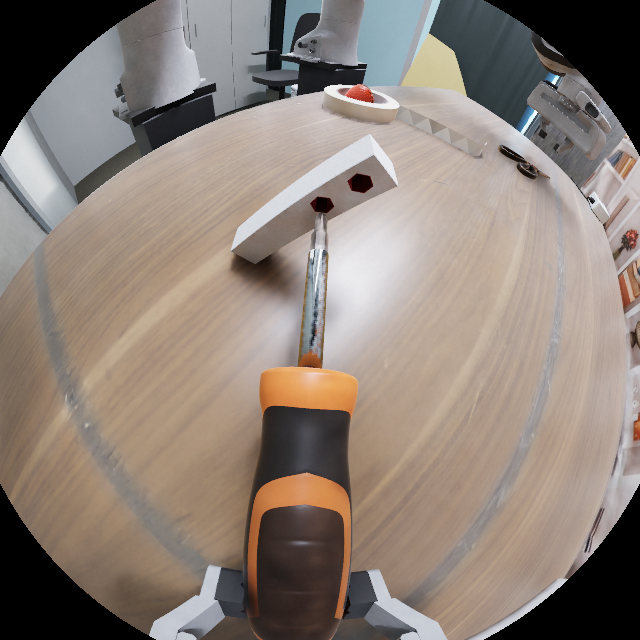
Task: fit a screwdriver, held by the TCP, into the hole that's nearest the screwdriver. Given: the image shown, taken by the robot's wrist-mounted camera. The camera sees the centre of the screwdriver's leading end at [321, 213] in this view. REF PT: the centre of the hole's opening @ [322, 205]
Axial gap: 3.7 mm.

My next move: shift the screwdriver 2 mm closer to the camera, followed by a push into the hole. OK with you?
Yes. It's already straight, so go ahead.
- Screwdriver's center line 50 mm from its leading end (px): [314, 311]
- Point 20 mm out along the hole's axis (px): [319, 236]
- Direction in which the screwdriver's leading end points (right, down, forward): [0.06, -0.93, 0.37]
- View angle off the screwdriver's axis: 43.7°
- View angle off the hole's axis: 41.6°
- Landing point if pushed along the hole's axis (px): [322, 208]
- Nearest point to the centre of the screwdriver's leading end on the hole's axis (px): [321, 210]
